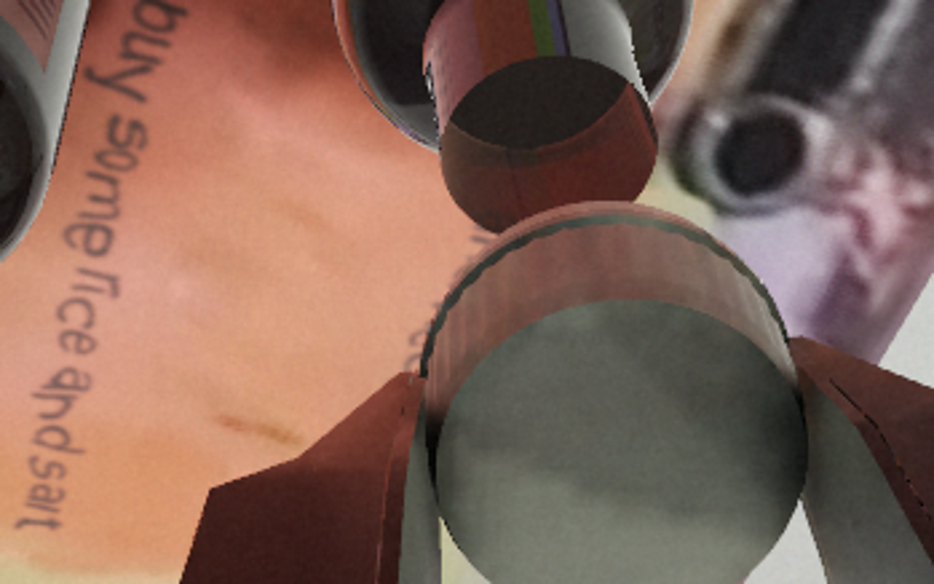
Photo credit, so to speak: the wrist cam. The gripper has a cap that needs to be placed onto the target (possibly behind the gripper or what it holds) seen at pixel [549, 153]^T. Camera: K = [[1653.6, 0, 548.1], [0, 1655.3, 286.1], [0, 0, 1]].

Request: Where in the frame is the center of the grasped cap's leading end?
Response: (600, 358)
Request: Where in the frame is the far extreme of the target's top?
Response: (569, 240)
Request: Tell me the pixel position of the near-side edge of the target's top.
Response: (528, 57)
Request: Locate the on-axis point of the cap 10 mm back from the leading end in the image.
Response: (611, 413)
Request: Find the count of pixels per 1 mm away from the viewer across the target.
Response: 8.5
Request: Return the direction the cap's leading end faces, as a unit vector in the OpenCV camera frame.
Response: [-0.06, -0.40, 0.92]
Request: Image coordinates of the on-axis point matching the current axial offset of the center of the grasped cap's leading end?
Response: (594, 354)
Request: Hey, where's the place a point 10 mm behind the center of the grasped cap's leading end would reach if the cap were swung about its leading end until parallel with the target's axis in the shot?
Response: (618, 437)
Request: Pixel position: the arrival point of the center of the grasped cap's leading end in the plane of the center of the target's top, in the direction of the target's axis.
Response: (554, 156)
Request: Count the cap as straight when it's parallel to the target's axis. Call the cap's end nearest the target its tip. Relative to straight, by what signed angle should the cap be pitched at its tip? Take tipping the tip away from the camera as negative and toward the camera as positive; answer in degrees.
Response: +13.6°
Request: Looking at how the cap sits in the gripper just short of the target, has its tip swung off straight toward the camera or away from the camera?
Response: Its tip has swung 13.6° away from the camera.
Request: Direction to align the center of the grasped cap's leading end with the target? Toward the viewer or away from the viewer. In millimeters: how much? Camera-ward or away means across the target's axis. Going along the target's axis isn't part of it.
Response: Toward, 0.5 mm
